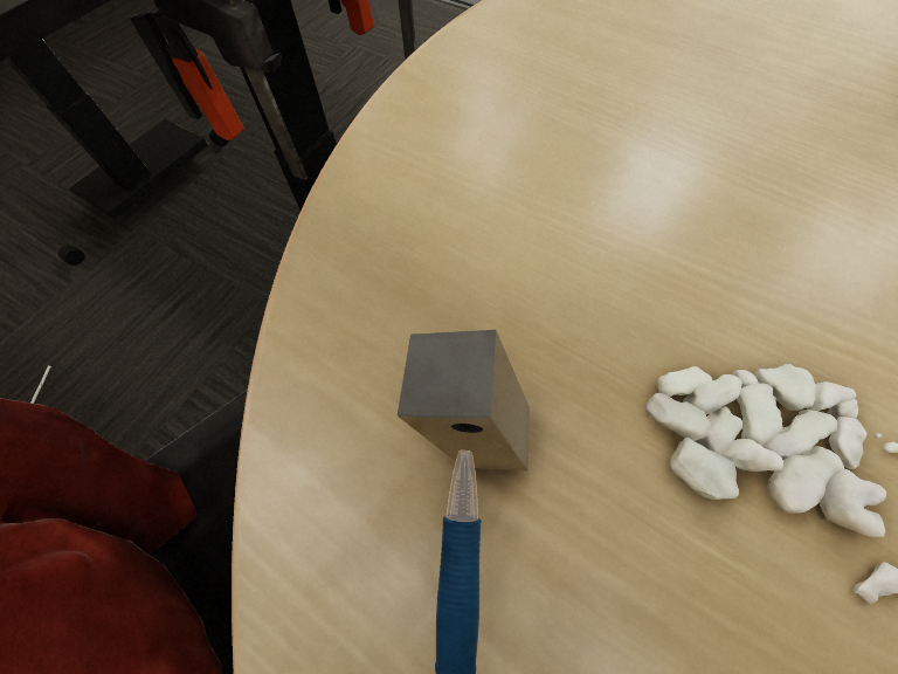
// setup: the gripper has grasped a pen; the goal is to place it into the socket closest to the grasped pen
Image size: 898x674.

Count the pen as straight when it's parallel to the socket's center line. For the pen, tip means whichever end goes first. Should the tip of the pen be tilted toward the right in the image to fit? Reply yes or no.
yes
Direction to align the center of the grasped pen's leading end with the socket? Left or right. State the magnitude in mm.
0.0 mm
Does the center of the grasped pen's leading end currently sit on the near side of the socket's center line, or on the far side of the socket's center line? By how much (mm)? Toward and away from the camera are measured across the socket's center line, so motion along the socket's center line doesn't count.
far side, 0.3 mm
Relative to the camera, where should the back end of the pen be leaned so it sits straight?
Toward the camera
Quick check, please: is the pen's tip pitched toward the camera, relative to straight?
Yes
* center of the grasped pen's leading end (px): [465, 450]
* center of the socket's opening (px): [467, 428]
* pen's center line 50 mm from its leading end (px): [458, 641]
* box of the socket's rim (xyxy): [451, 423, 483, 432]
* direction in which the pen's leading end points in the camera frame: [0.04, -0.99, 0.15]
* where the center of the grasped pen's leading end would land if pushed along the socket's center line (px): [467, 428]
